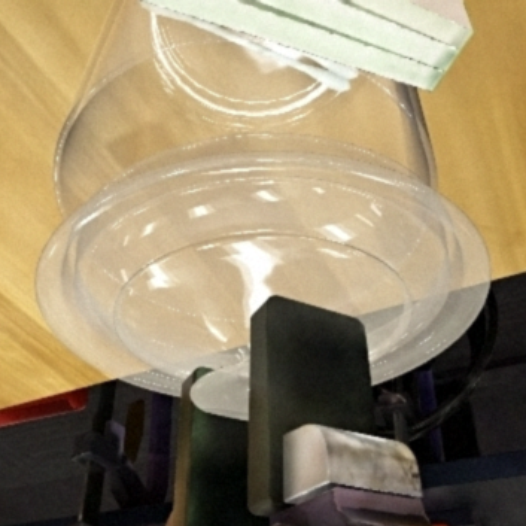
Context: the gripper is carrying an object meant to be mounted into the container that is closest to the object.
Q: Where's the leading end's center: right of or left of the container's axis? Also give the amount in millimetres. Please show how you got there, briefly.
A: Leading end at [260, 271], container at [243, 212]
Gap along the axis ≈ 17.0 mm
Pushed straight in, it lands at [262, 217]
Its miss has a component of 19.3 px right
Scale that way ≈ 4.19 px/mm
Offset = 19.3 / 4.19 = 4.6 mm
So: right, 4.6 mm
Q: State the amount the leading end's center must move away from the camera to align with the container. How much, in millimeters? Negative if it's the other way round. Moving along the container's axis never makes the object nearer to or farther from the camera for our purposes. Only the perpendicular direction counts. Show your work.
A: Leading end at [260, 271], container at [243, 212]
Gap along the axis ≈ 17.0 mm
Pushed straight in, it lands at [262, 217]
Its miss has a component of 4.4 px away from the camera
Scale that way ≈ 3.03 px/mm
Offset = 4.4 / 3.03 = 1.5 mm
So: -1.5
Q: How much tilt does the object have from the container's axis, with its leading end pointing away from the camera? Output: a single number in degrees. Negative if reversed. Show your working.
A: If it were straight, the object would be seen about 49° from end-on
It's seen about 55° from end-on
Its back end leans 55 - 49 = 6° away from the camera, so its leading end points toward the camera
So: -6
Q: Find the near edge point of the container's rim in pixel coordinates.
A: [248, 41]
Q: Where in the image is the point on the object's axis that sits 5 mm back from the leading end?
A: [261, 290]
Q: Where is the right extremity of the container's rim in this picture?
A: [426, 220]
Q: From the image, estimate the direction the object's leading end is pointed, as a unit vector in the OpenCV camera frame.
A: [-0.01, -0.84, 0.54]
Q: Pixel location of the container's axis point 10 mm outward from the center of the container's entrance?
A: [241, 243]
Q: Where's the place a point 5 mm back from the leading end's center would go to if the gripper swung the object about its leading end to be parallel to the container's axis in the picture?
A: [260, 288]
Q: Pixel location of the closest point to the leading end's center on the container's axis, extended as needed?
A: [240, 266]
